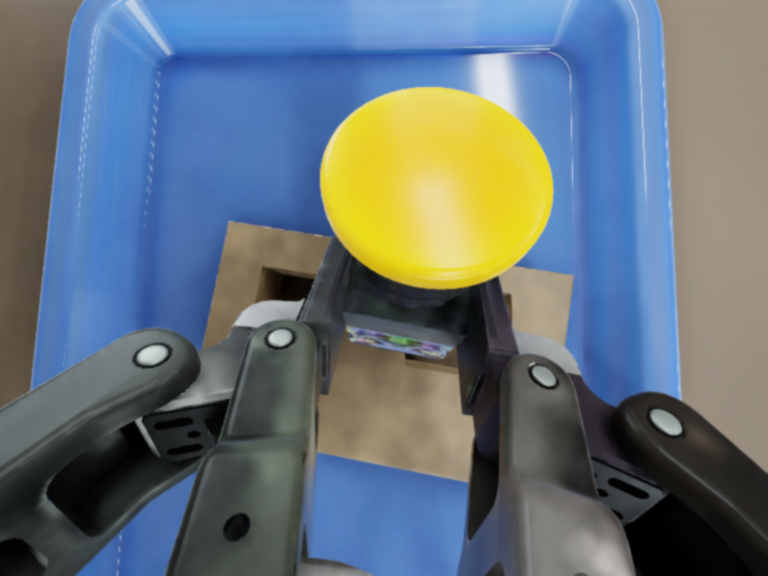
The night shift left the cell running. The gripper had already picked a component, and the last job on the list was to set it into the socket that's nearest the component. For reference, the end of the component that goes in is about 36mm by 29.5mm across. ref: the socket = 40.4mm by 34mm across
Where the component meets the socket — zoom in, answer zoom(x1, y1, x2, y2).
zoom(280, 120, 660, 500)
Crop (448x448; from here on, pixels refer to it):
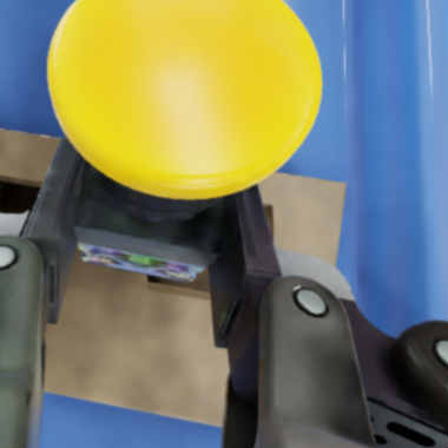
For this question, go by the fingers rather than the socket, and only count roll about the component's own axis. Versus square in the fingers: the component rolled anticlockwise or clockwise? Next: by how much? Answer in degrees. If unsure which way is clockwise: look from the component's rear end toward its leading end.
clockwise, 3 degrees
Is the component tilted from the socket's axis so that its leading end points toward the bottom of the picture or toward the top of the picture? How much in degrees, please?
down, 16 degrees
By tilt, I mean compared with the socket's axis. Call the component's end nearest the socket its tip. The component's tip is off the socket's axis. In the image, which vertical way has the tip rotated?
Down
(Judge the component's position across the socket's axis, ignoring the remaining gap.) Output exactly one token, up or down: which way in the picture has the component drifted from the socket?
up
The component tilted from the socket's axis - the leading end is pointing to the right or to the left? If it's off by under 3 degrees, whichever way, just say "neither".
left
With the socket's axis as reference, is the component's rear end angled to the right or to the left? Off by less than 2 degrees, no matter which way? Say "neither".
right
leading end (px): x=144, y=228
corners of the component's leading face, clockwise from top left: x=98, y=176, x=206, y=196, x=195, y=284, x=78, y=261
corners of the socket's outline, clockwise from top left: x=157, y=186, x=280, y=206, x=265, y=310, x=140, y=288
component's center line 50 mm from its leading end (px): x=163, y=151
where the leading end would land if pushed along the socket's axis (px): x=144, y=228
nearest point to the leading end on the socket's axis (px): x=216, y=248
